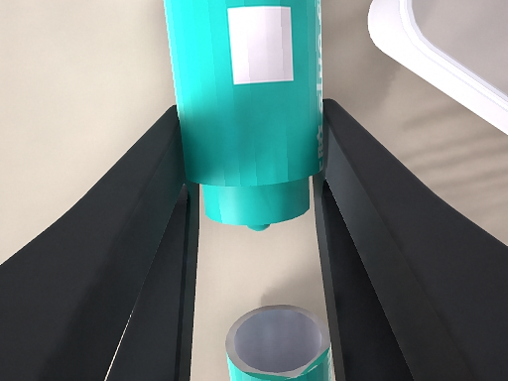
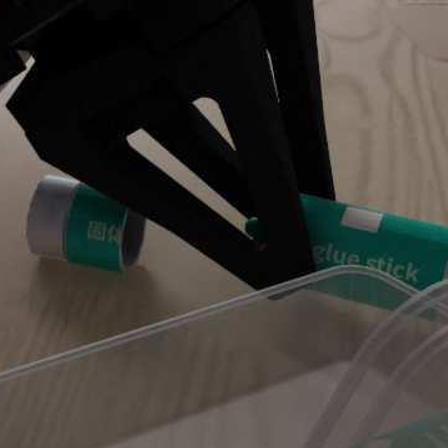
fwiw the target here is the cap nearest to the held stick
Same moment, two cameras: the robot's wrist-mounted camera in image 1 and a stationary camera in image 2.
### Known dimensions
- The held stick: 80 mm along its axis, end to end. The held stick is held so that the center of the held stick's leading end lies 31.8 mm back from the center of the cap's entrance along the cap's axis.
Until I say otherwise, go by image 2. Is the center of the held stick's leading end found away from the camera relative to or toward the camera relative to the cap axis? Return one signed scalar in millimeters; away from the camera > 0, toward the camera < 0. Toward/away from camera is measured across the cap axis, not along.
-1.9
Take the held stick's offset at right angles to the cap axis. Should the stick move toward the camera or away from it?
away
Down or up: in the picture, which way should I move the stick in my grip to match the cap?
down
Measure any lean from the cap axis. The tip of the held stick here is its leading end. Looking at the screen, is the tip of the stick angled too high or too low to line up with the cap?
Too high
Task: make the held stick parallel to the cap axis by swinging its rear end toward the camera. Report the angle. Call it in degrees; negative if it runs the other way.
0
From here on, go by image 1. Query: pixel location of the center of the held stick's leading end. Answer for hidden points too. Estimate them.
(258,230)
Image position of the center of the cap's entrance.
(277,337)
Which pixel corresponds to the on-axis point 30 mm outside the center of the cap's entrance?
(266,223)
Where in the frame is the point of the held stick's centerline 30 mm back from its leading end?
(247,65)
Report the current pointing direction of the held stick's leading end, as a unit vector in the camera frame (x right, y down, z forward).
[0.07, 0.96, 0.27]
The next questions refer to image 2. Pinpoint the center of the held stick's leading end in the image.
(244,225)
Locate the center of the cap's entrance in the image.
(133,231)
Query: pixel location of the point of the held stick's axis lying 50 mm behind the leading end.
(427,268)
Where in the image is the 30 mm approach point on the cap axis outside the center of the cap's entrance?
(235,250)
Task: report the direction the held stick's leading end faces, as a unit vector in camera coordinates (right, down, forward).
[-0.91, -0.19, 0.36]
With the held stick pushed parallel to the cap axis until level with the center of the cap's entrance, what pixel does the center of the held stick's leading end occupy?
(136,206)
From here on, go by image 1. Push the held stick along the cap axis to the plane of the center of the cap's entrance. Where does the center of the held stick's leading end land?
(272,361)
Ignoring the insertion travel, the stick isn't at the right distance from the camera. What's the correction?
Move it farther from the camera.
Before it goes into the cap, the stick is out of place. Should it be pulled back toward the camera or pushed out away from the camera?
Pushed out
